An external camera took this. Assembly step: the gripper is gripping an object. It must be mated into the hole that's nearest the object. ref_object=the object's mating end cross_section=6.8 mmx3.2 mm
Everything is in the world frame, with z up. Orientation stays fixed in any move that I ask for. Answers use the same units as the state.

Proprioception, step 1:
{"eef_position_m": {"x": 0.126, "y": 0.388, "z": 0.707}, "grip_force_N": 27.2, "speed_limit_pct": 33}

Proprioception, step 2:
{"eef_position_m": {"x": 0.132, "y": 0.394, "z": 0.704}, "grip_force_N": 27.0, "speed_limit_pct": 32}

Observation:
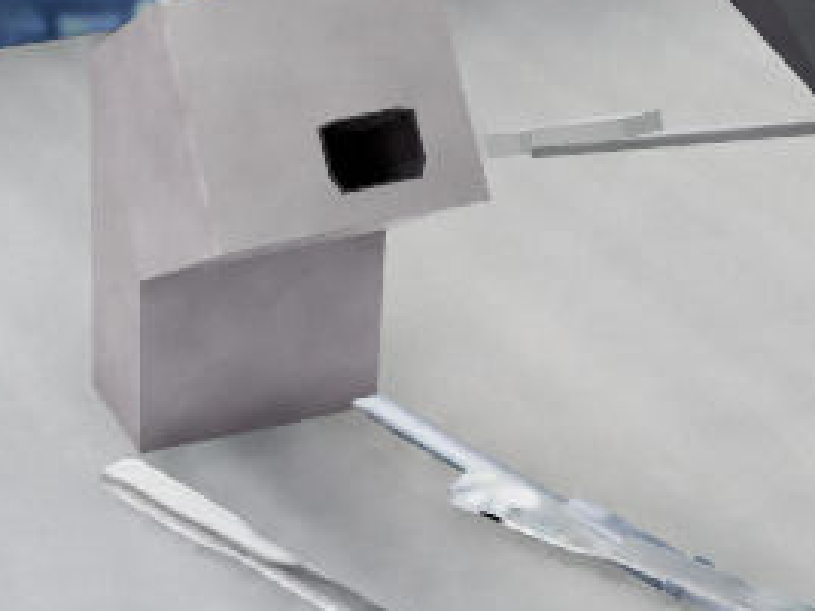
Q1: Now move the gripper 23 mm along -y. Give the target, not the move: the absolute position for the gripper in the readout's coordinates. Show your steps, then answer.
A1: Now at {"x": 0.132, "y": 0.394, "z": 0.704}
Move by {"x": 0.000, "y": -0.023, "z": 0.000}
x: 0.132 + 0.000 = 0.132
y: 0.394 - 0.023 = 0.371
z: 0.704 + 0.000 = 0.704
=> {"x": 0.132, "y": 0.371, "z": 0.704}
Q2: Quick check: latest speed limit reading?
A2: 32%
